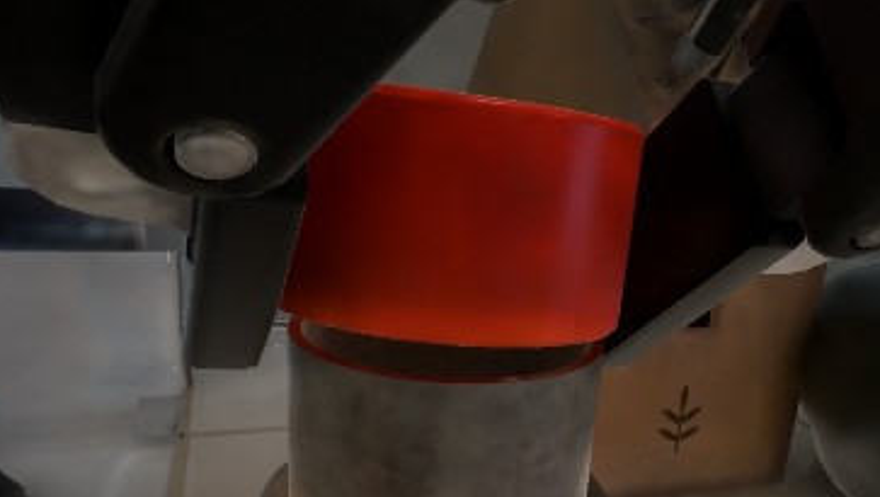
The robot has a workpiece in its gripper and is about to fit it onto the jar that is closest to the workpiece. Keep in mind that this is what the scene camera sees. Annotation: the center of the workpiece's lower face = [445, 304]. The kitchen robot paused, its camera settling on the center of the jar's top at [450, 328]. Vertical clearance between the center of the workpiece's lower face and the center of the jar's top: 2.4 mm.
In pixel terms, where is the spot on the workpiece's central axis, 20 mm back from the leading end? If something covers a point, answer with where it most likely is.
[460, 137]
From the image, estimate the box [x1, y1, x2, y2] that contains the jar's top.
[286, 289, 604, 383]
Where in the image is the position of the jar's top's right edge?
[603, 337]
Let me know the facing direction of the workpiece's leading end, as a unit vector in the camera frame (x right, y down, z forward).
[-0.12, 0.97, 0.23]
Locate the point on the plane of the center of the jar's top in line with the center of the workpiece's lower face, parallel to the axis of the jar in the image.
[444, 323]
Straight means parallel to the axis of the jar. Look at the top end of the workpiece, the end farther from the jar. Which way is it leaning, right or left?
Right
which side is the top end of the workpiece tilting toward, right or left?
right
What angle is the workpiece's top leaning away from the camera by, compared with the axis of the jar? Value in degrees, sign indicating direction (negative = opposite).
4
